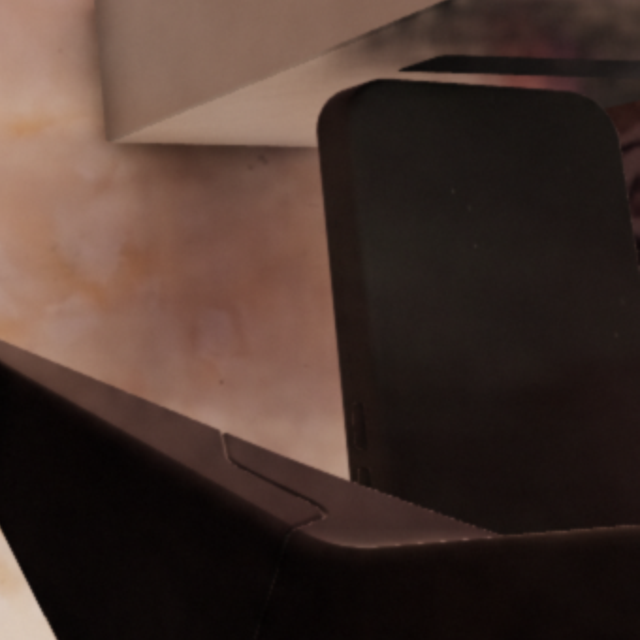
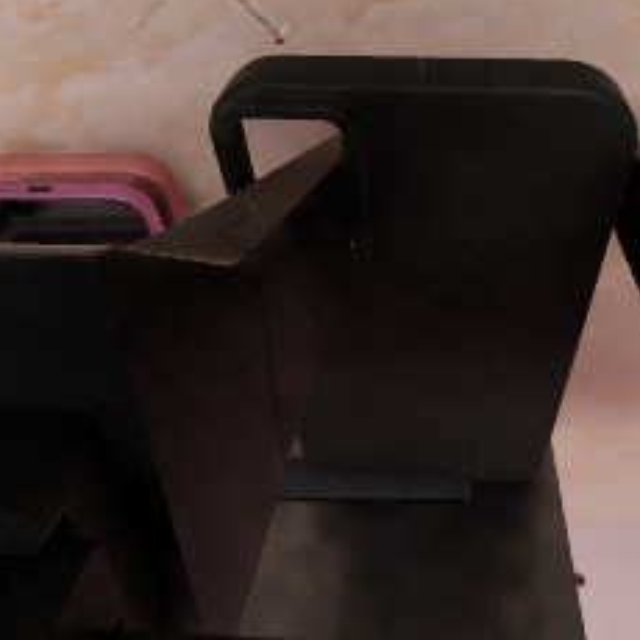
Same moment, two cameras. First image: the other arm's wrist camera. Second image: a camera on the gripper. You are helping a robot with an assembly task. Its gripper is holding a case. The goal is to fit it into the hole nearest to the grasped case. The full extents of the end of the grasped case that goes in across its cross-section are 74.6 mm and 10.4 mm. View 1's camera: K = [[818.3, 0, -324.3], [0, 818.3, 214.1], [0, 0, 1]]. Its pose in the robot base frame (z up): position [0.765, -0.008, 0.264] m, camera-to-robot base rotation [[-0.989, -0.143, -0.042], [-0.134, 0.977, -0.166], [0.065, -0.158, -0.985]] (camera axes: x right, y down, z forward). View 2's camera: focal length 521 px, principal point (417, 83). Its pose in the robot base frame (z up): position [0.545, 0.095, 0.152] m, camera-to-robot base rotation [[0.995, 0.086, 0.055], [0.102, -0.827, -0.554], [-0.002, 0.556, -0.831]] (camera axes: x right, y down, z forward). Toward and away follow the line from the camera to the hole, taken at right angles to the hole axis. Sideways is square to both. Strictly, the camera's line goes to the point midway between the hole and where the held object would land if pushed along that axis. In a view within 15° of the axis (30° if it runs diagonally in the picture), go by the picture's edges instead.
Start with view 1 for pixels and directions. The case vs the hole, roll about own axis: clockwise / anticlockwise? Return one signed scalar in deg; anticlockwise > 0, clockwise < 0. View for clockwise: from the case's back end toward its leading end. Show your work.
Across its leading end, its midline runs from (440, 94) to (483, 82)
Matched to the hole, that would run from (441, 94) to (483, 82)
So it's rolled about 2° clockwise
Answer: -2

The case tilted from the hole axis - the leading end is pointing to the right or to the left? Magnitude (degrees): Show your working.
Leading end at (461, 88)
50 mm back along its center line: (486, 288)
If it were straight, that would be at (492, 288)
The difference has a component of 6.0 px to the left
At about 5.8 px/mm, that's 6.0 / 5.8 = 1.0 mm
Its back end leans asin(1.0 / 50) = 1° that way, so its leading end points to the right
Answer: right, 1 degree
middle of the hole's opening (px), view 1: (558, 67)
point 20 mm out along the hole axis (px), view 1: (572, 145)
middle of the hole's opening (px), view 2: (351, 478)
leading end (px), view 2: (422, 459)
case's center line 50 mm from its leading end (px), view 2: (421, 379)
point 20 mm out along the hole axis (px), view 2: (344, 451)
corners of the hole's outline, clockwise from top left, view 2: (241, 456), (467, 457), (469, 502), (229, 500)
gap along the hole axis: 5.0 mm
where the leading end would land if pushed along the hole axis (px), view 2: (422, 466)
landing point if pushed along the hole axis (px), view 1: (458, 69)

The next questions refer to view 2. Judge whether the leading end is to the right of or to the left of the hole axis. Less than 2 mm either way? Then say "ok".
right

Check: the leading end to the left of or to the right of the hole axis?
right

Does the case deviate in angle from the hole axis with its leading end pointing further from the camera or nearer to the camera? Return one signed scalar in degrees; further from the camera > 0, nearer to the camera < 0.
0
